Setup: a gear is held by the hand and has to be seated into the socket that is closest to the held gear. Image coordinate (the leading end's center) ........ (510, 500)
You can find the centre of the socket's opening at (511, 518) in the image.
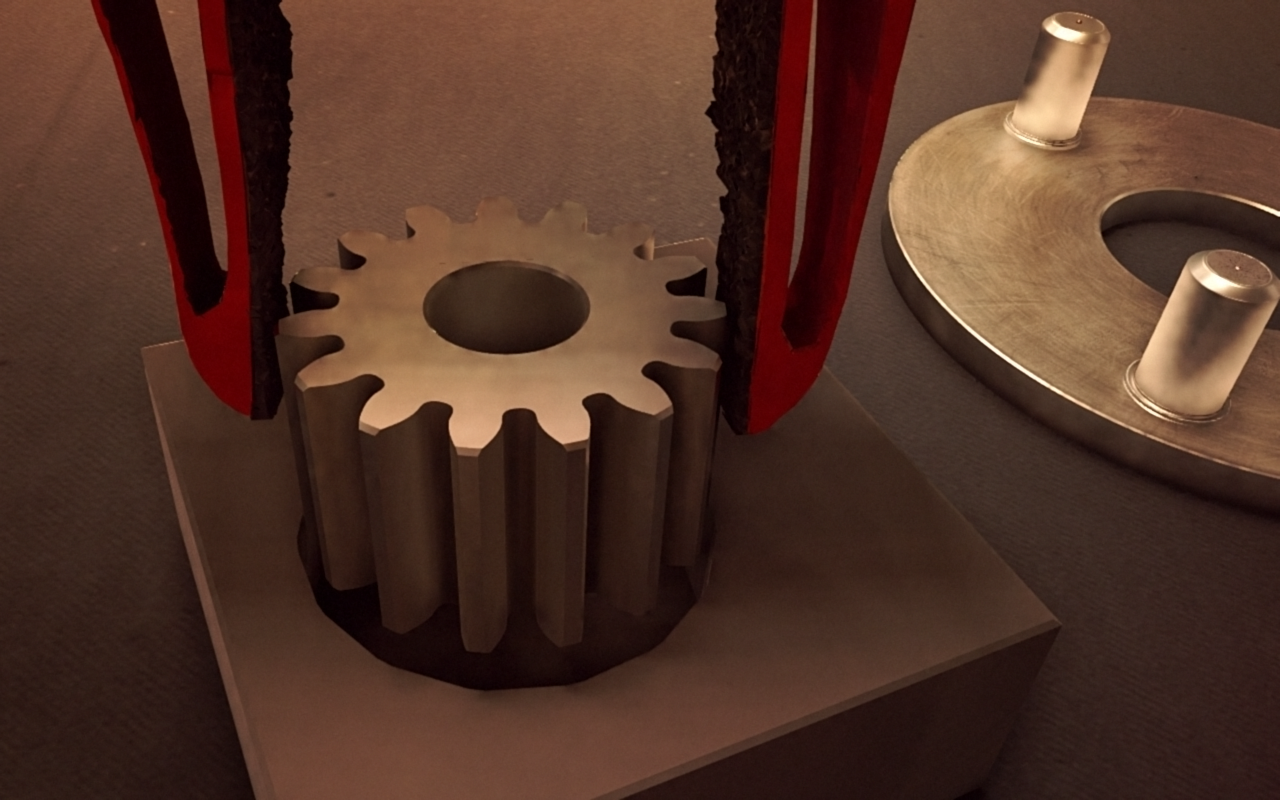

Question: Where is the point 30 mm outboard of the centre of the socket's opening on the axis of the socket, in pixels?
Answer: (518, 300)
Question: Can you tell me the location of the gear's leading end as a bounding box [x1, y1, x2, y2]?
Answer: [310, 379, 705, 653]
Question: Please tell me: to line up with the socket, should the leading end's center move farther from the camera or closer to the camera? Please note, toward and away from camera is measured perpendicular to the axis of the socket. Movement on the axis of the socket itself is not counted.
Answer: Farther
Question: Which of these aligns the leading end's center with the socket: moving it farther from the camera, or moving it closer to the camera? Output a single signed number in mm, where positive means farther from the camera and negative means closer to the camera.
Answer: 2.3
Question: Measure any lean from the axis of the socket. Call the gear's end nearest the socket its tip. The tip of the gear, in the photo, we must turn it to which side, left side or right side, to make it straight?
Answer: left
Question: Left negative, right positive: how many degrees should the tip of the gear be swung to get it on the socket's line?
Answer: -2°
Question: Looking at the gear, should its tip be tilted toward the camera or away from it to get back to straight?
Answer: away
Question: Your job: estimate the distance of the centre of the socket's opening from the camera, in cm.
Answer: 13.5 cm
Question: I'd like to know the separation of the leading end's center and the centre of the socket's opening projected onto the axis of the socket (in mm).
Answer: 5.2
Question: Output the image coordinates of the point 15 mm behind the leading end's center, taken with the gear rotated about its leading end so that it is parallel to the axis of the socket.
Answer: (514, 393)
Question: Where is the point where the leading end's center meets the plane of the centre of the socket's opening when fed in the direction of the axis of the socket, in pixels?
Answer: (509, 533)
